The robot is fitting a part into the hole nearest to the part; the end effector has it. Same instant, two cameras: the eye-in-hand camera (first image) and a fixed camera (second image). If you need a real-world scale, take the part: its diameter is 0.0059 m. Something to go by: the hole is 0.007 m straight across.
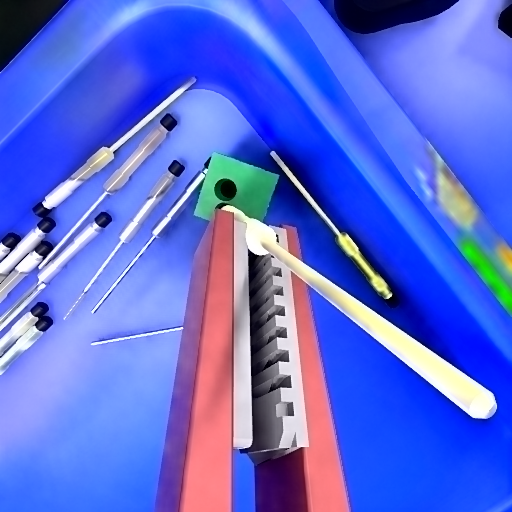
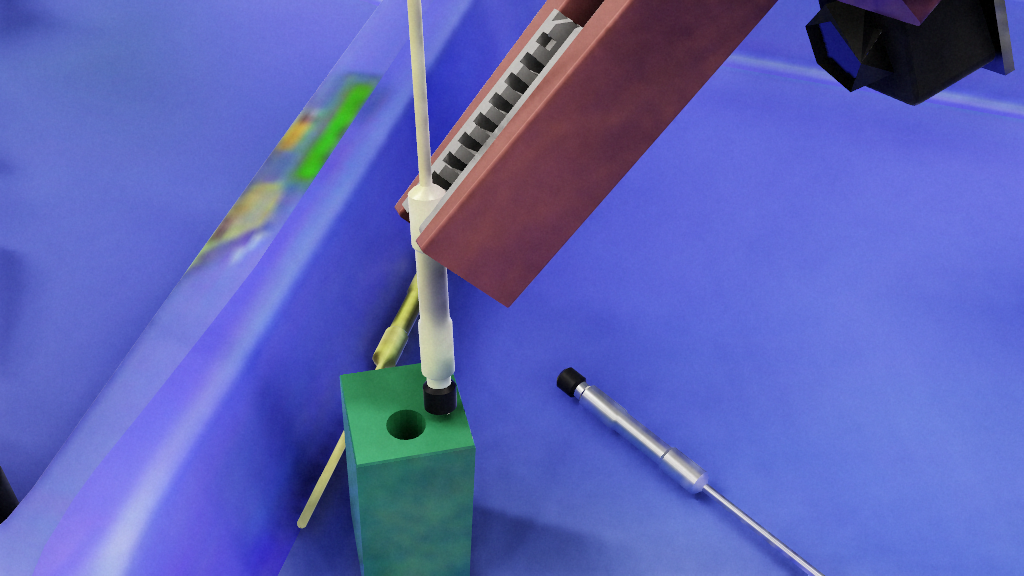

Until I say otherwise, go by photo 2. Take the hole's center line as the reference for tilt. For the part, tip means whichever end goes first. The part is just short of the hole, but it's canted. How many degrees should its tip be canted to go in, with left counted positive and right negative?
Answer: +3°

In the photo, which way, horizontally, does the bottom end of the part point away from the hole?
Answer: Right

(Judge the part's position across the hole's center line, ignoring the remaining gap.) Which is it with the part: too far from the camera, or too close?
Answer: Too far from the camera, 2.6 mm.

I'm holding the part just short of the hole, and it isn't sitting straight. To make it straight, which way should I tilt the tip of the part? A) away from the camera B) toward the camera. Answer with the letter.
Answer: A

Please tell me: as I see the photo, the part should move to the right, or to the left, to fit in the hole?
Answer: To the left

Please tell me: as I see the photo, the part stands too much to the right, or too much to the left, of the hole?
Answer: Too much to the right
